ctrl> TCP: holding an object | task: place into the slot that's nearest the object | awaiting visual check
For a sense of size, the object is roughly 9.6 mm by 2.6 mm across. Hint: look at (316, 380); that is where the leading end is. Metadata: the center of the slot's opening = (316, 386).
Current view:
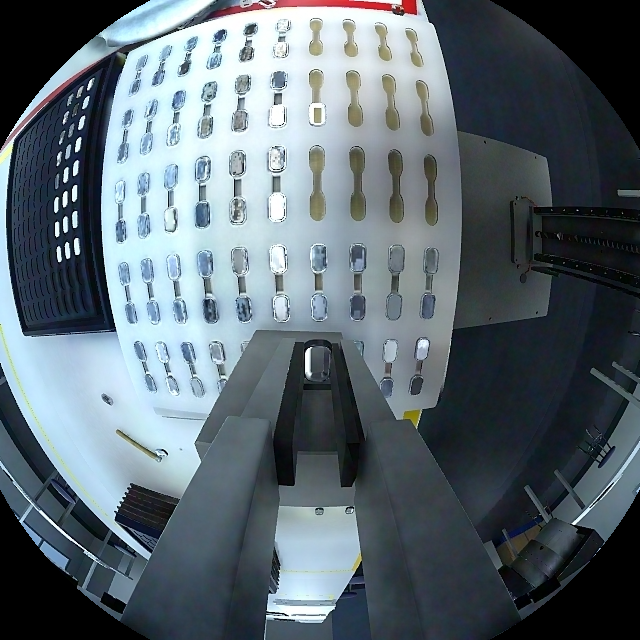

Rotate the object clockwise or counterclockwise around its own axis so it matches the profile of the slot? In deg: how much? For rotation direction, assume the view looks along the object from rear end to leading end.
Clockwise, 2°
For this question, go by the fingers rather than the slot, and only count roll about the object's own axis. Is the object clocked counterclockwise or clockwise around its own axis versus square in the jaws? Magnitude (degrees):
Counterclockwise, 3°
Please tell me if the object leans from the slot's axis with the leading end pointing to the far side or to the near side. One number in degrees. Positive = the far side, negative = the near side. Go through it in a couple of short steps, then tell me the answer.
Leading end at (316, 380)
10 mm back along its center line: (317, 356)
If it were straight, that would be at (317, 353)
The difference has a component of 2.6 px to the near side
At about 1.41 px/mm, that's 2.6 / 1.41 = 1.8 mm
Its rear end leans asin(1.8 / 10) = 10° that way, so its leading end points to the far side
Answer: 10
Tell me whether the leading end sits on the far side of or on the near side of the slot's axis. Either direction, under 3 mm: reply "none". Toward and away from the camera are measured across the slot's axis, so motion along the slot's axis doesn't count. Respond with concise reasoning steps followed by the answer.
Leading end at (316, 380), slot at (316, 386)
Gap along the axis ≈ 4.1 mm
Pushed straight in, it lands at (316, 390)
Its miss has a component of 3.5 px to the near side
Scale that way ≈ 1.6 px/mm
Offset = 3.5 / 1.6 = 2.2 mm
Answer: none
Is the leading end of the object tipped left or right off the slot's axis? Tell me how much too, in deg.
0°
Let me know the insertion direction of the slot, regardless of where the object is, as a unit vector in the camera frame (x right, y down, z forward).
[-0.04, 0.95, 0.31]
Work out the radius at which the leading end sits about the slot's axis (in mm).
2.2 mm
